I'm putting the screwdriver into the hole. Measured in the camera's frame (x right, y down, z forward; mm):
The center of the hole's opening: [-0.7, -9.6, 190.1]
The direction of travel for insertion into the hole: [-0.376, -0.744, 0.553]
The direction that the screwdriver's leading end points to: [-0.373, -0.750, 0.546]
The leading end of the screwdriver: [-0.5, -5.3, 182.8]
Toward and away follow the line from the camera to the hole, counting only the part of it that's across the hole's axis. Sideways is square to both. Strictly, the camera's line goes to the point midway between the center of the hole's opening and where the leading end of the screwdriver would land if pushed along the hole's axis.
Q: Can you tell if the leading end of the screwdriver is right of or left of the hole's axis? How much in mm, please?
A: 2 mm left

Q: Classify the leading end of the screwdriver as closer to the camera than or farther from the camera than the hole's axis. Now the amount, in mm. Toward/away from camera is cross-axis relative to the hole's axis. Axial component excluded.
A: 4 mm closer

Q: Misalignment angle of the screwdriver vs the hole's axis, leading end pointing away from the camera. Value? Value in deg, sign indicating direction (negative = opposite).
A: 0
